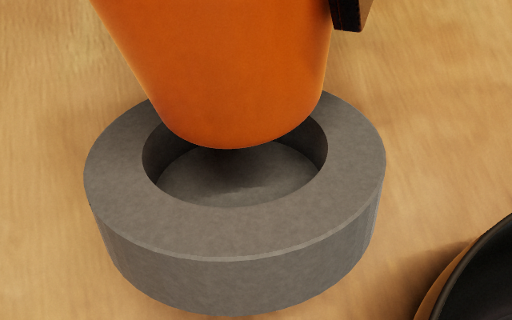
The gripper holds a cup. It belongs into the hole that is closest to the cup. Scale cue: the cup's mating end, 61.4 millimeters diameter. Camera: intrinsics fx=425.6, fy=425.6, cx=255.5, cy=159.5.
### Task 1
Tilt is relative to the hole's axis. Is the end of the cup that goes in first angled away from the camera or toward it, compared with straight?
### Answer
away
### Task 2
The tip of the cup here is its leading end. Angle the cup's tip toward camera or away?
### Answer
toward
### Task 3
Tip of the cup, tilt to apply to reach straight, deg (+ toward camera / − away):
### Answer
10°
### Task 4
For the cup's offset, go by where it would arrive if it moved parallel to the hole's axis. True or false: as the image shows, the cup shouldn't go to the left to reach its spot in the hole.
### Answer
False
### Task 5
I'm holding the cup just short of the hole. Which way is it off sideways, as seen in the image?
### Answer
Right.
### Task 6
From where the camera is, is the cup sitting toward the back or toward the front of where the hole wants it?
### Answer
back
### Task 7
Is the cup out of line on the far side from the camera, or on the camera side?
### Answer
On the far side from the camera, 7.1 mm.
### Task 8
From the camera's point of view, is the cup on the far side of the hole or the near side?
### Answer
The far side
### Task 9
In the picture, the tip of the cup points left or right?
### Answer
right
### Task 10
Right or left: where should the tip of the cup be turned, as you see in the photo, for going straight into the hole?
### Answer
left
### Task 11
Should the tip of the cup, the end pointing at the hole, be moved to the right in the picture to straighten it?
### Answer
No
